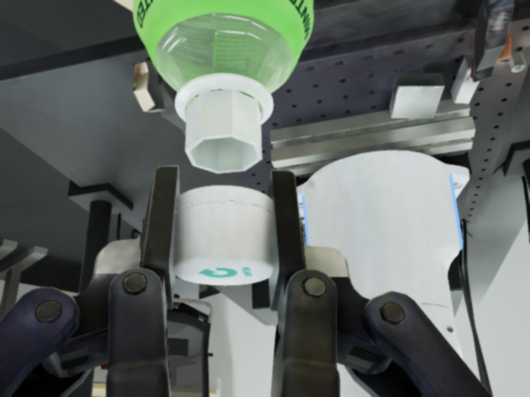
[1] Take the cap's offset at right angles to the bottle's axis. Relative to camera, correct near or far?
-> Far
